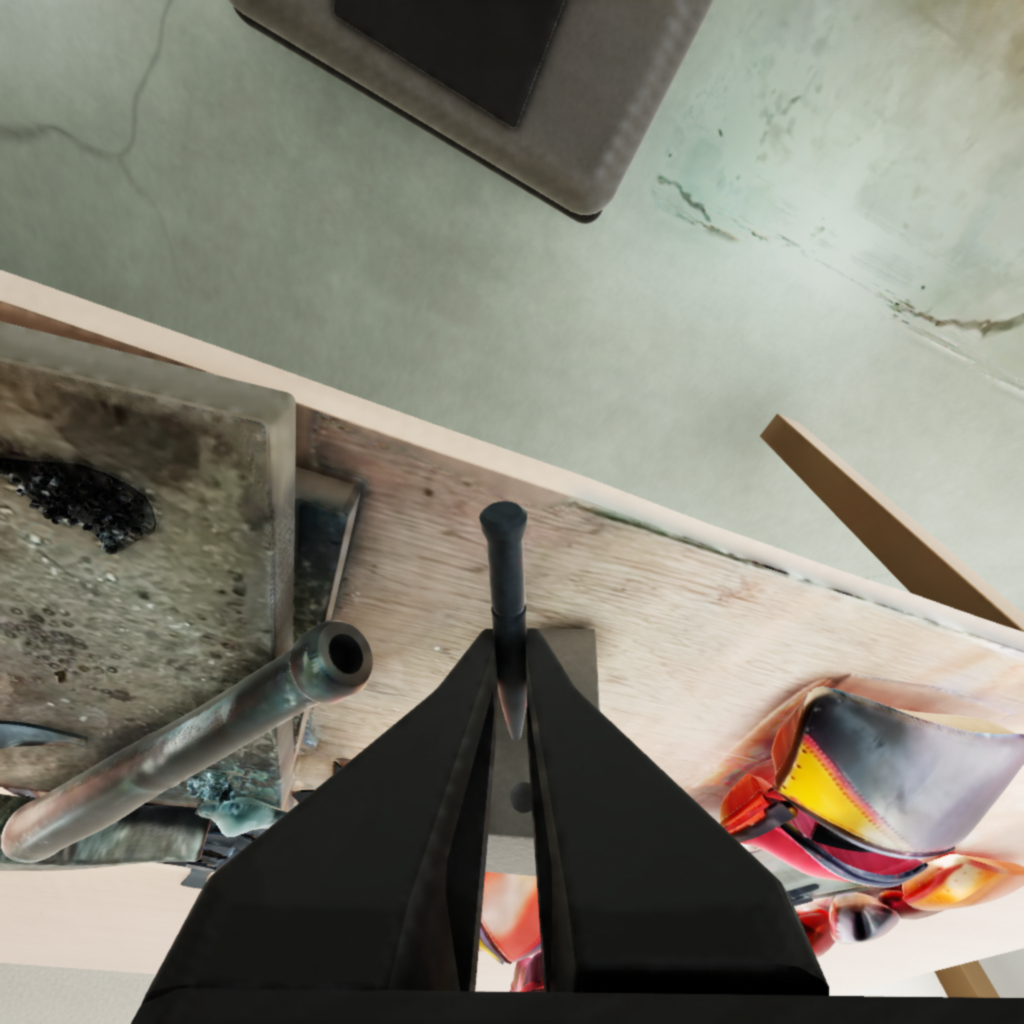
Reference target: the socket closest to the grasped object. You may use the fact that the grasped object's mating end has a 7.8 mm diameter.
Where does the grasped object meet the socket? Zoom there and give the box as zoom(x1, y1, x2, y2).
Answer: zoom(420, 620, 640, 840)
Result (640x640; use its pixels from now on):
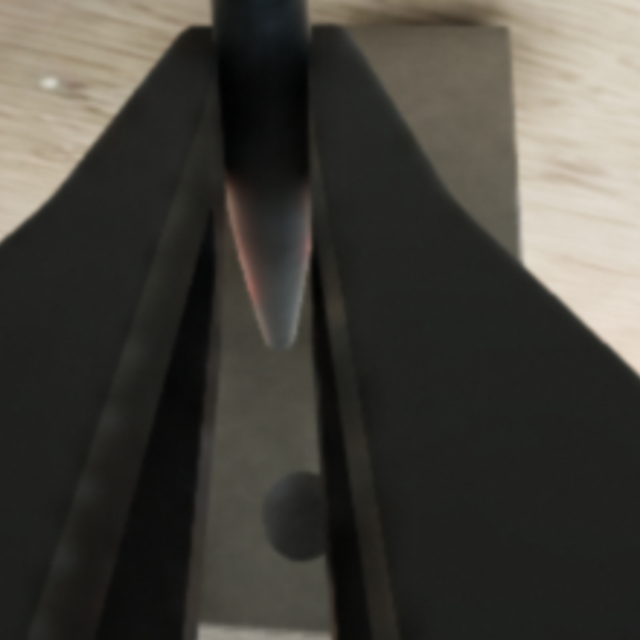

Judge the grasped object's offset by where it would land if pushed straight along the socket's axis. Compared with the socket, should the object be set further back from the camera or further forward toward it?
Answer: Further forward

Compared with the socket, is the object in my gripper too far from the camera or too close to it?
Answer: It's too far from the camera.

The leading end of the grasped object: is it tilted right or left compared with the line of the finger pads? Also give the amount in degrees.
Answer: right, 1°

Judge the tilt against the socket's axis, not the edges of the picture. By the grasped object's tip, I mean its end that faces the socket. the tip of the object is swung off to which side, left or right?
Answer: left

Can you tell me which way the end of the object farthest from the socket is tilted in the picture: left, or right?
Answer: Right
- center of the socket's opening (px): (302, 515)
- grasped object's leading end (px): (279, 335)
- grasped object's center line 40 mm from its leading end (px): (264, 69)
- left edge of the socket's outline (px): (261, 525)
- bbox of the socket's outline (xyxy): [261, 471, 343, 561]
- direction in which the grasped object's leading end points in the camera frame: [0.03, 0.82, 0.58]
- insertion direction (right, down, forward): [0.10, 0.81, 0.58]
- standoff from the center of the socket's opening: 29.4 mm
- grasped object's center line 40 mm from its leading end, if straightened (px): (231, 74)
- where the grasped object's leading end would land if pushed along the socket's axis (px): (305, 476)
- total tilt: 4°
